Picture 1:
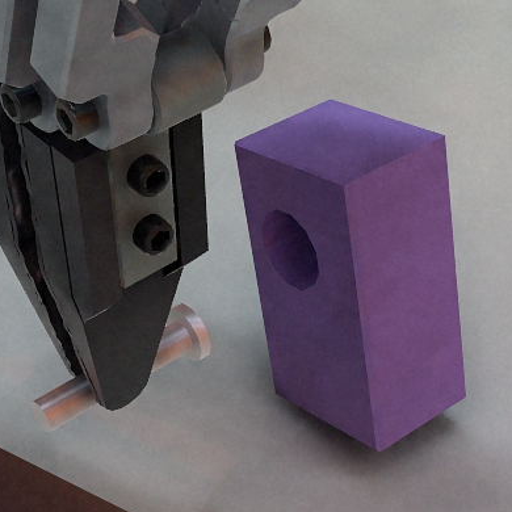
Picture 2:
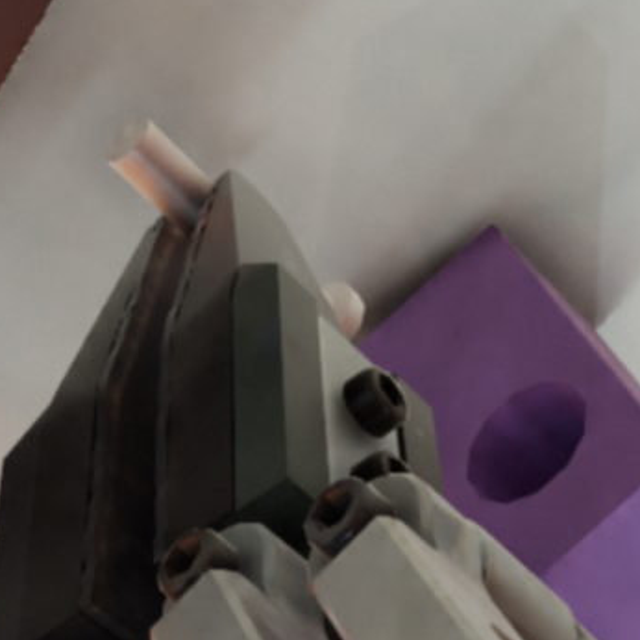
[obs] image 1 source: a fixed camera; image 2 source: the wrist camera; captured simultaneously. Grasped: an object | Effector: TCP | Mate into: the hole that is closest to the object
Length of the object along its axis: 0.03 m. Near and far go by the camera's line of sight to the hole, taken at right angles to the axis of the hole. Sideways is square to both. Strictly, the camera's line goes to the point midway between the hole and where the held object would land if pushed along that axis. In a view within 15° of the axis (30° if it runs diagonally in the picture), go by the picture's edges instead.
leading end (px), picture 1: [192, 329]
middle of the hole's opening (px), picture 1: [289, 250]
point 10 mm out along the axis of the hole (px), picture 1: [246, 272]
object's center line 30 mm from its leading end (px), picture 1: [40, 416]
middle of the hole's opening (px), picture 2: [525, 441]
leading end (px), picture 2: [326, 332]
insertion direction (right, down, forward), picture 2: [0.62, 0.58, 0.53]
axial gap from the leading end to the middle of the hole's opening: 26.8 mm
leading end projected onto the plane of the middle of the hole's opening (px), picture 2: [479, 473]
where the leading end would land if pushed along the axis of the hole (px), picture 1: [313, 266]
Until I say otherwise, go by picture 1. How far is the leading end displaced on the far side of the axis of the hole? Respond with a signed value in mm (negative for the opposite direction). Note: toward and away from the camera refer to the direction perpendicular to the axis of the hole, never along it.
-4.5
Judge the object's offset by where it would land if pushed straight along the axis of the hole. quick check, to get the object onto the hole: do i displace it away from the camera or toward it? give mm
away from the camera, 4.5 mm
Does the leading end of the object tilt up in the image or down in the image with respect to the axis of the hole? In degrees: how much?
up, 1.9 deg
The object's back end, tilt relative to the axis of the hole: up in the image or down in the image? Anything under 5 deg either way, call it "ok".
ok
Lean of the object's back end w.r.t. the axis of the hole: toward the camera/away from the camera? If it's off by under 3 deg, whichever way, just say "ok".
ok
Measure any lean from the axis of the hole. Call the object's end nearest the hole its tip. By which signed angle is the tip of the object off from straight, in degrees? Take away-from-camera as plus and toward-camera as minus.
-2.1°
